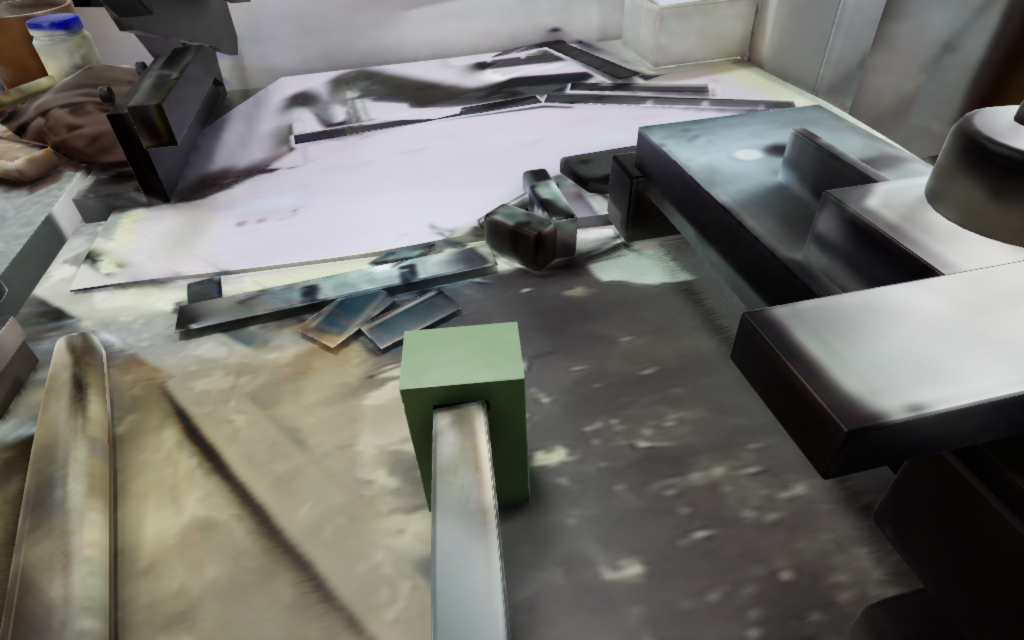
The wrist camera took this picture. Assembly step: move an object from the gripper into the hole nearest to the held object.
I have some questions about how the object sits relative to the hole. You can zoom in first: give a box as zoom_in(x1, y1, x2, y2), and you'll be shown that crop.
zoom_in(360, 360, 580, 580)
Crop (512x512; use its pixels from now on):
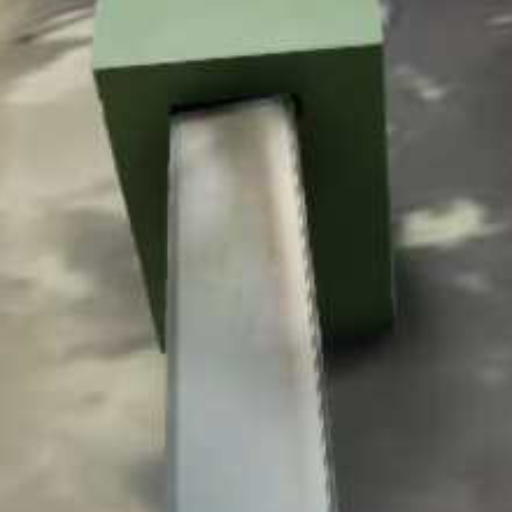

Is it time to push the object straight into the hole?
No. Tilt the object's tail end 4° toward the viewer, pivoting on its leading end. Twist it 7° clockwise, as seen from its tail end. Shift the object 2 mm away from the viewer. Then guide it straight in.

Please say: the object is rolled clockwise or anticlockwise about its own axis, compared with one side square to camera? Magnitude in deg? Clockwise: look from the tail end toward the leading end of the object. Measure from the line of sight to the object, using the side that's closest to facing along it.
anticlockwise, 11°
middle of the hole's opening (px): [234, 112]
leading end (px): [232, 113]
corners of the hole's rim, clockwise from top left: [162, 105], [301, 92], [304, 120], [168, 132]
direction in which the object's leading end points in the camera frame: [-0.10, -0.69, 0.72]
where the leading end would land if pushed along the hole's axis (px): [232, 105]
